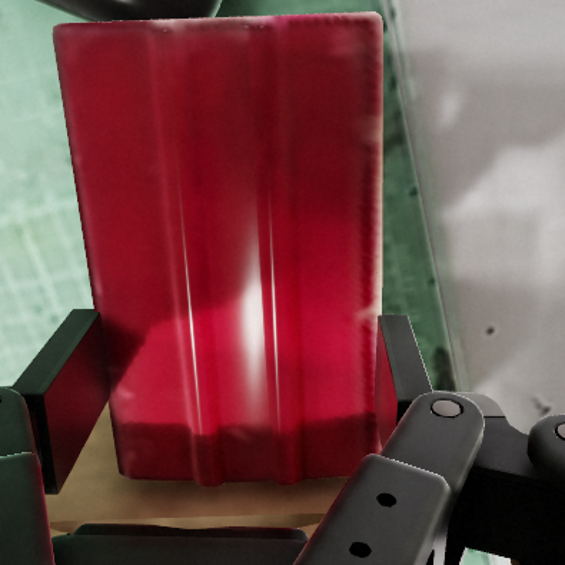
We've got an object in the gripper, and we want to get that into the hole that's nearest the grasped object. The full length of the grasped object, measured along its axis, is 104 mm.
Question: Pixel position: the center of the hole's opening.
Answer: (187, 529)

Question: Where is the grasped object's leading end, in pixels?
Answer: (249, 481)

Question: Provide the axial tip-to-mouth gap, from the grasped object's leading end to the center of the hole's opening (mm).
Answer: 2

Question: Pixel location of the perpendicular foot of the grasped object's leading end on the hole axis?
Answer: (186, 522)

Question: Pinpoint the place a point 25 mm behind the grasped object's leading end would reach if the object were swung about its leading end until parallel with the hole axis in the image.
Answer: (240, 389)

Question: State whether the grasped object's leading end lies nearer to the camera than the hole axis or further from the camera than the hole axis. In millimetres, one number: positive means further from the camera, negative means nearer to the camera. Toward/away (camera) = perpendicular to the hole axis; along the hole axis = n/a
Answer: 10

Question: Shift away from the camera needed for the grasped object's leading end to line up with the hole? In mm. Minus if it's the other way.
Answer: -10

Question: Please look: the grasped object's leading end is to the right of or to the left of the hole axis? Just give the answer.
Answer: Right

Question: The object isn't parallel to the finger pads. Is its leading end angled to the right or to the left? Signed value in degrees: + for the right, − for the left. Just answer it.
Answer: 3

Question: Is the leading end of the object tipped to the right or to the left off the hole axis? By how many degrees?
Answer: 1 degree left
